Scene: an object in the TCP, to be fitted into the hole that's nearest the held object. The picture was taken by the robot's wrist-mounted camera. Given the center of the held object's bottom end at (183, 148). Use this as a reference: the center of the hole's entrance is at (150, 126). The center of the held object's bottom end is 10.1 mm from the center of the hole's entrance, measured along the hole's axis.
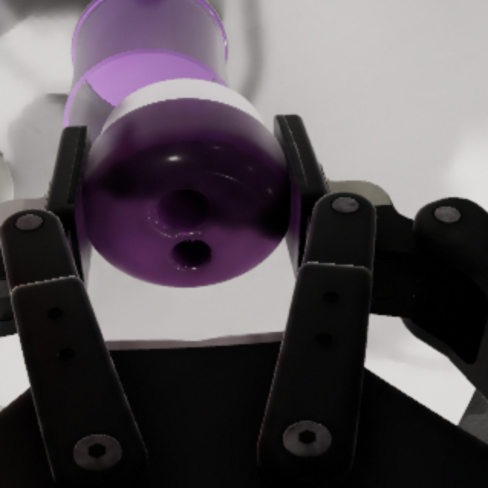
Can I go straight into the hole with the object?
No. Swing the object's back end 4 degrees to the near side, pivoting on its leading end. Move the object 7.7 mm left. Then push it straight in.
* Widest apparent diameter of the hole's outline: 165 px
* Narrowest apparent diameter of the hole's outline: 138 px
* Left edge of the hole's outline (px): (68, 129)
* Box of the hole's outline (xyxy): [68, 53, 232, 191]
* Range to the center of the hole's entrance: 18.7 cm
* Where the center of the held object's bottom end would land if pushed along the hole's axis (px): (181, 126)
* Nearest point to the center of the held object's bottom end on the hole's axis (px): (151, 149)
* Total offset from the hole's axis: 7.7 mm
